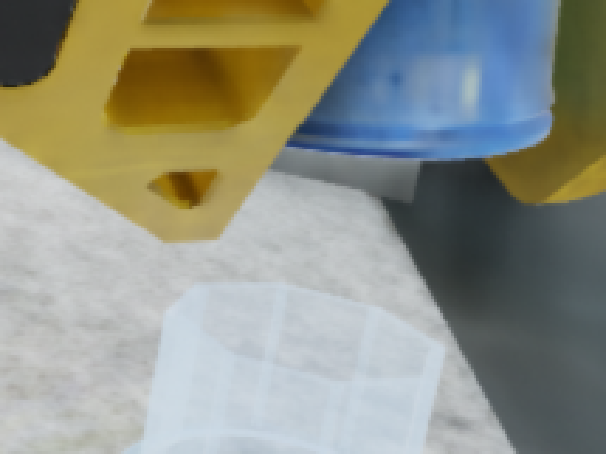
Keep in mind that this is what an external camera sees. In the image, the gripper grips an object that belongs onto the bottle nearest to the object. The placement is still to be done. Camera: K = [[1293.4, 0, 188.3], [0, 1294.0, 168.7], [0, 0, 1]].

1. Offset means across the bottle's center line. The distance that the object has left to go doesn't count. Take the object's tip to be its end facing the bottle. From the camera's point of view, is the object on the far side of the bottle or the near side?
The near side
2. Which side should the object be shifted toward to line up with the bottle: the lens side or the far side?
the far side
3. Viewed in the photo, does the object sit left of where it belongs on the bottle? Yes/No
No
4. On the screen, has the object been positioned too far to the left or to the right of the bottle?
It has been positioned too far to the right.
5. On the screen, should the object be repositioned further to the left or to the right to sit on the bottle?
It should be repositioned further to the left.
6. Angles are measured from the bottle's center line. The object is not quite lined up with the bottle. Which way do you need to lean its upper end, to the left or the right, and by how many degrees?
To the right, 6°
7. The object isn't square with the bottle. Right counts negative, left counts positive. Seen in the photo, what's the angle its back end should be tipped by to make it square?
-6°
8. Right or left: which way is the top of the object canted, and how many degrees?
Left, 6 degrees
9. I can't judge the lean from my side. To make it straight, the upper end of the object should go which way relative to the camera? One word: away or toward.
away
